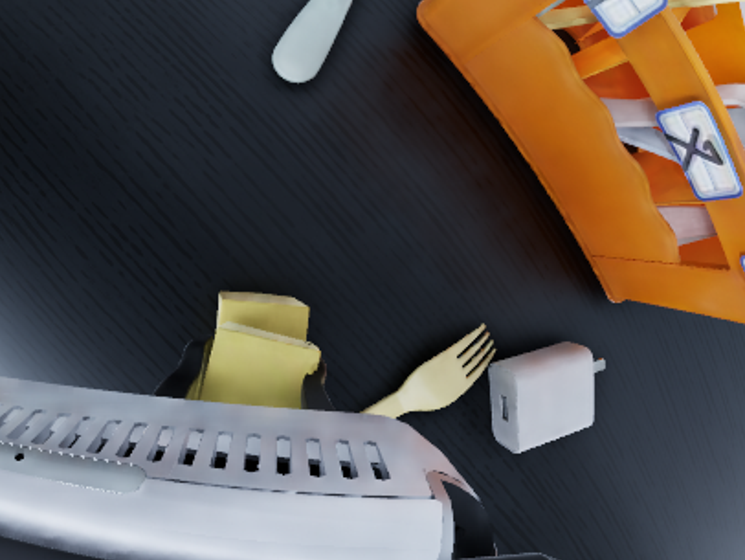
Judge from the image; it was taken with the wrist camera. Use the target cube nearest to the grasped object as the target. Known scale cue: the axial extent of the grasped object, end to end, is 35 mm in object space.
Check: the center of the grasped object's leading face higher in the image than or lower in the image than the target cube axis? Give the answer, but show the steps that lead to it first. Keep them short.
Leading end at [260, 374], target cube at [261, 346]
Gap along the axis ≈ 4.7 mm
Pushed straight on, it lands at [259, 371]
Its miss has a component of 24.4 px down in the image
Scale that way ≈ 2.52 px/mm
Offset = 24.4 / 2.52 = 9.7 mm
So: lower

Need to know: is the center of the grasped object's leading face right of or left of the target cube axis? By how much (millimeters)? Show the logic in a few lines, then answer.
Leading end at [260, 374], target cube at [261, 346]
Gap along the axis ≈ 4.7 mm
Pushed straight on, it lands at [259, 371]
Its miss has a component of 2.1 px left
Scale that way ≈ 2.59 px/mm
Offset = 2.1 / 2.59 = 0.8 mm
So: 0.8 mm left

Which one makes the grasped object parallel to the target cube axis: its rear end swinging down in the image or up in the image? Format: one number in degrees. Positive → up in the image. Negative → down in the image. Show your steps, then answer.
Leading end at [260, 374]
30 mm back along its center line: [258, 389]
If it were straight, that would be at [267, 398]
The difference has a component of 9.3 px up in the image
At about 2.97 px/mm, that's 9.3 / 2.97 = 3.1 mm
Its rear end leans asin(3.1 / 30) = 6° that way, so its leading end points down in the image
So: -6

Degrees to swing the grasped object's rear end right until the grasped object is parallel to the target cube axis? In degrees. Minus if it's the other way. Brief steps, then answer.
Leading end at [260, 374]
30 mm back along its center line: [258, 389]
If it were straight, that would be at [267, 398]
The difference has a component of 8.6 px left
At about 3.12 px/mm, that's 8.6 / 3.12 = 2.8 mm
Its rear end leans asin(2.8 / 30) = 5° that way, so its leading end points right
So: 5

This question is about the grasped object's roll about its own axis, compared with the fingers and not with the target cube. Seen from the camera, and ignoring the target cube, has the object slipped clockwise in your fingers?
Yes

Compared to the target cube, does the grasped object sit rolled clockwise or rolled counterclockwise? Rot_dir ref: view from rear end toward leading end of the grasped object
clockwise

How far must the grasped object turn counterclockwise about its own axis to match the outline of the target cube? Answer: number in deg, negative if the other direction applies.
8

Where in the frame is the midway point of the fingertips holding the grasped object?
[258, 362]

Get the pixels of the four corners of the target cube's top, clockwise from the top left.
[221, 298], [310, 307], [299, 392], [212, 385]

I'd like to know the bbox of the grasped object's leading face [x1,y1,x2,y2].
[206, 320, 314, 426]

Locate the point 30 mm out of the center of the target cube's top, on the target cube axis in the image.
[268, 365]

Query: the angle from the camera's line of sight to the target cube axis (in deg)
13
